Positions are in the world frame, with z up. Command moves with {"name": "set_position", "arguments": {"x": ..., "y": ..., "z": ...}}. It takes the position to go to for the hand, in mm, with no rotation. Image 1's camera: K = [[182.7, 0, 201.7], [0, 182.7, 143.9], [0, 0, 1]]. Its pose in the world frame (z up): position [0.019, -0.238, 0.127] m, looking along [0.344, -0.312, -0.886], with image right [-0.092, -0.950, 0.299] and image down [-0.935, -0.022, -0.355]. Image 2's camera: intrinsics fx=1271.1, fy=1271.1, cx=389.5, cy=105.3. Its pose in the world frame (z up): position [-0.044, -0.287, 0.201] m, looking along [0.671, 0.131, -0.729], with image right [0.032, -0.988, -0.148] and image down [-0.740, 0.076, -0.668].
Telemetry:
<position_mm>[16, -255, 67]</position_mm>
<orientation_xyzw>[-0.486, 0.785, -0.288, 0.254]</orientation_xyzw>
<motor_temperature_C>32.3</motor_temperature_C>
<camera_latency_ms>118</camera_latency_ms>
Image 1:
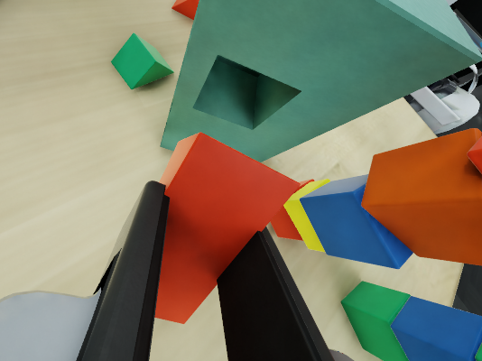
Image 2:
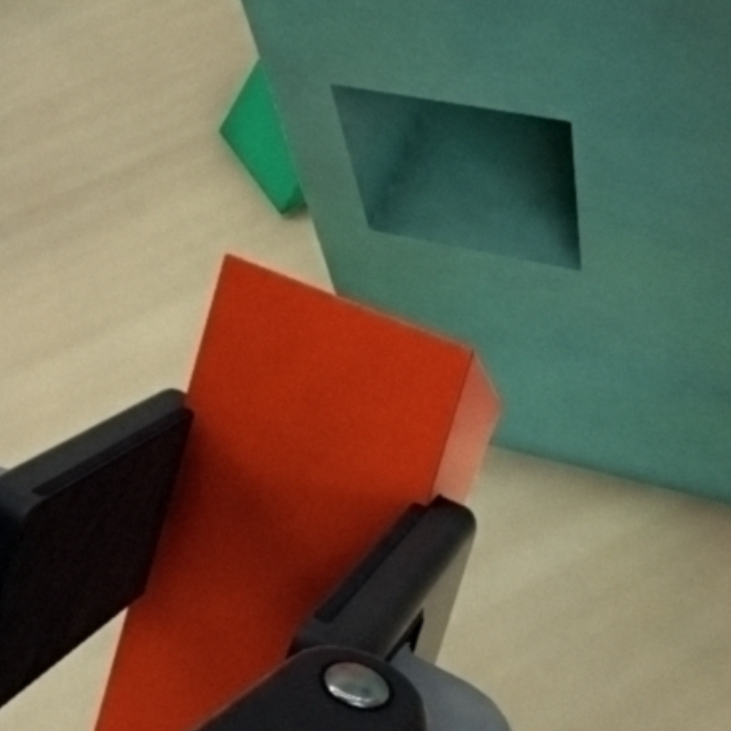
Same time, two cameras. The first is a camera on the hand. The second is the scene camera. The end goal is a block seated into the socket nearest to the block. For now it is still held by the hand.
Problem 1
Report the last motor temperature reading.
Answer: 32.3 C
